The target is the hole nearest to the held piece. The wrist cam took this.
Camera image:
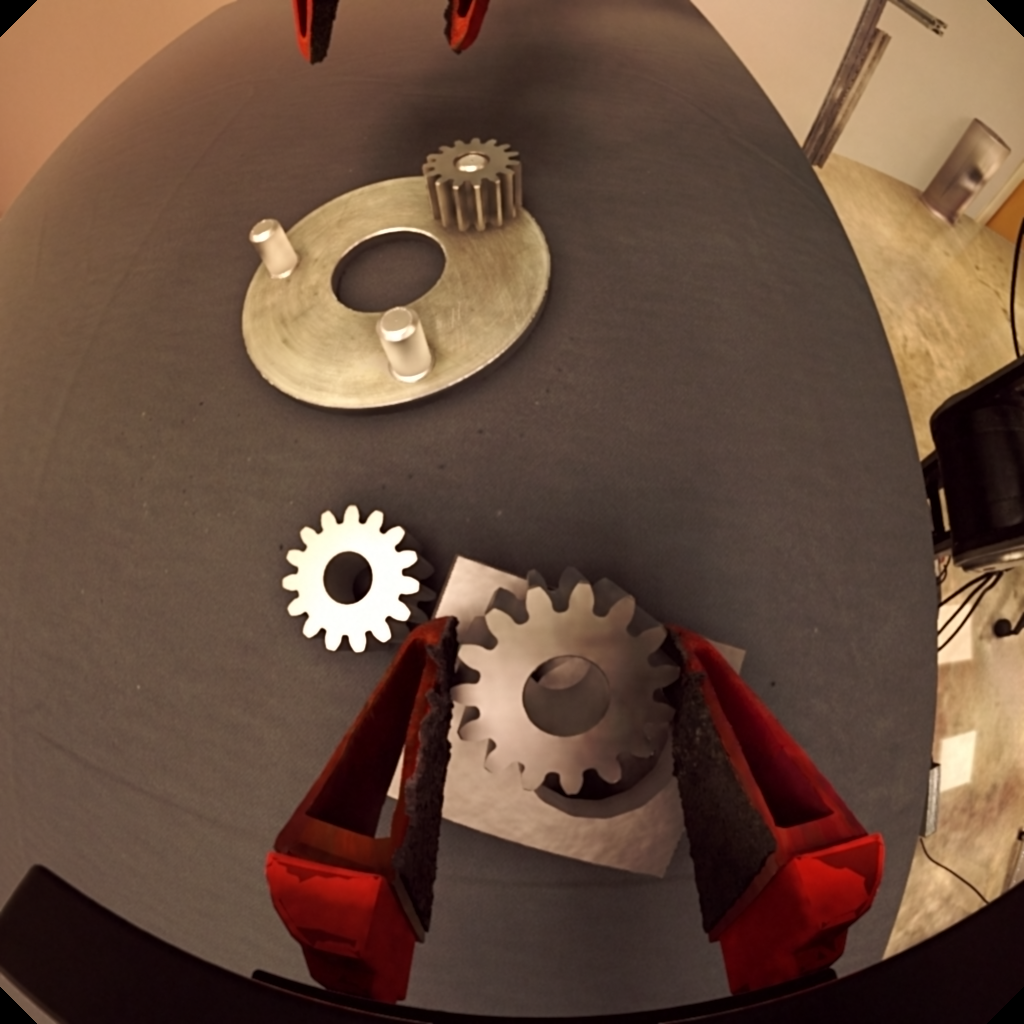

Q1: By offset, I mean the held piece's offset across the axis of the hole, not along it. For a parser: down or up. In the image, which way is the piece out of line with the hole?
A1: up
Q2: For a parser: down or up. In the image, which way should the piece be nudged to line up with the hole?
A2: down
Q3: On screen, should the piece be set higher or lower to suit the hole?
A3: lower
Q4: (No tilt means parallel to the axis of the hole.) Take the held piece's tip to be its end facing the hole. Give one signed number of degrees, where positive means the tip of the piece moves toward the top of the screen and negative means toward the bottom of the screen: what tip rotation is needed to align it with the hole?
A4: -14
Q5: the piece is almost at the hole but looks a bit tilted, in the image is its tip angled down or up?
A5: its tip is angled up.
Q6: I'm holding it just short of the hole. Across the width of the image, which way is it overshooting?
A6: To the left.
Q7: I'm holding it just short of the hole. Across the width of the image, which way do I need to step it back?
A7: To the right.
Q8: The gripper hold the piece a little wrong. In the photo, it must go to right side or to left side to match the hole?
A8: Right side
